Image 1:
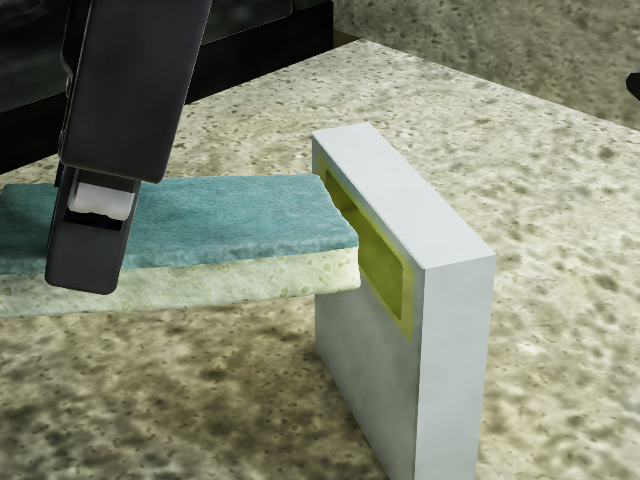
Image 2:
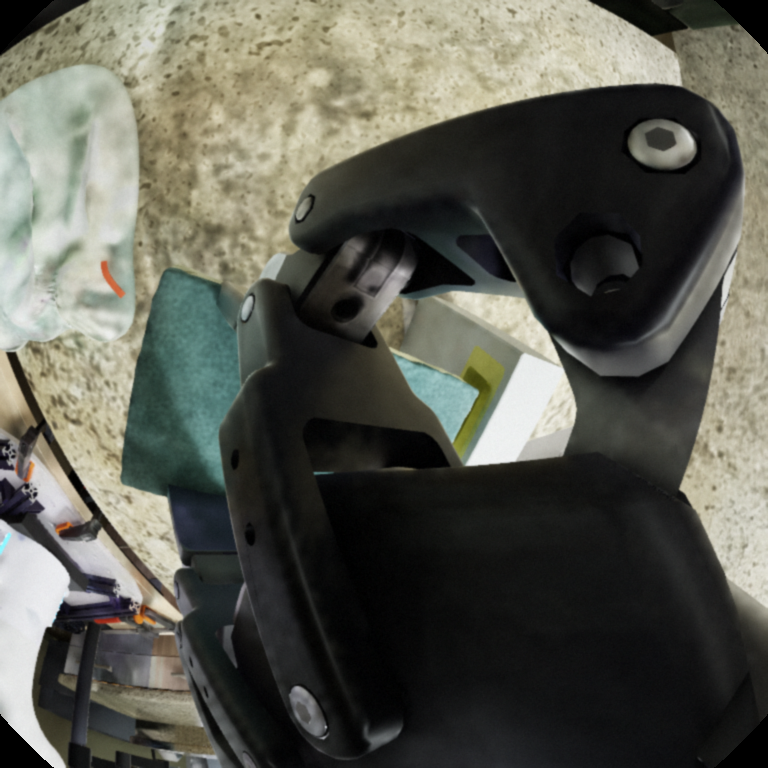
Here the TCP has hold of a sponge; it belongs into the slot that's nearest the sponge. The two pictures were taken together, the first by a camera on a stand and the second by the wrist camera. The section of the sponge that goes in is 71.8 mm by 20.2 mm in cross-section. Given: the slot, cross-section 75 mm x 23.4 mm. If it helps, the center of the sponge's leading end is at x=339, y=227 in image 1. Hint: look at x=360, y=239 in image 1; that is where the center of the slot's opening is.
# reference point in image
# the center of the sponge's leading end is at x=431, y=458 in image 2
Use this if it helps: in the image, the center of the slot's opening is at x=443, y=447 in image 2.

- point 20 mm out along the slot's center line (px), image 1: x=307, y=249
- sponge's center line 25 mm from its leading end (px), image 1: x=268, y=231
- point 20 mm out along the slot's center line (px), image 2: x=403, y=441
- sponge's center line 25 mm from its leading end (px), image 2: x=381, y=446
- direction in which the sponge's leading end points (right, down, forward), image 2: [0.84, 0.30, 0.46]
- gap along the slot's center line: 8 mm
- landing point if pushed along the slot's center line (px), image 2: x=448, y=460
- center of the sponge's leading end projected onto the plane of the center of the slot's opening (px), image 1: x=362, y=223
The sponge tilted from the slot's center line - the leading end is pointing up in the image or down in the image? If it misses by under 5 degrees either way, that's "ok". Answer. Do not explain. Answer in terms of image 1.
down
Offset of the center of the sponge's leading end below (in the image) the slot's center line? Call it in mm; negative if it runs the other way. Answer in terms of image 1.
-6
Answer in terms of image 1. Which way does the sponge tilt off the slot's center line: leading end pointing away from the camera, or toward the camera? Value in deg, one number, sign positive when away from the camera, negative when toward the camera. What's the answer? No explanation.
-4
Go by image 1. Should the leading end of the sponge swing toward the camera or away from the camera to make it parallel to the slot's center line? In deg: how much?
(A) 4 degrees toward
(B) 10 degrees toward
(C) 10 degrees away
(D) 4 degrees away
D
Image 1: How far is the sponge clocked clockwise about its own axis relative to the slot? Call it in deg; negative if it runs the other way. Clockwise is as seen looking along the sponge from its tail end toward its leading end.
-10
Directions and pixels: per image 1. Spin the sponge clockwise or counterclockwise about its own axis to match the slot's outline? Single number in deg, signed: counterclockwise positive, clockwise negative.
-10
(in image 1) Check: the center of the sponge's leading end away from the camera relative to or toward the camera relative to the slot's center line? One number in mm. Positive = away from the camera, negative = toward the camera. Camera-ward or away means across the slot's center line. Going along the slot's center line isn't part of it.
-5
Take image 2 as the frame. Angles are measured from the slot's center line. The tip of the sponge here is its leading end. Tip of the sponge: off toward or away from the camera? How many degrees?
Away, 7°
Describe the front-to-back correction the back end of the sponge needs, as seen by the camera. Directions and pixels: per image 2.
Leaning away from the camera
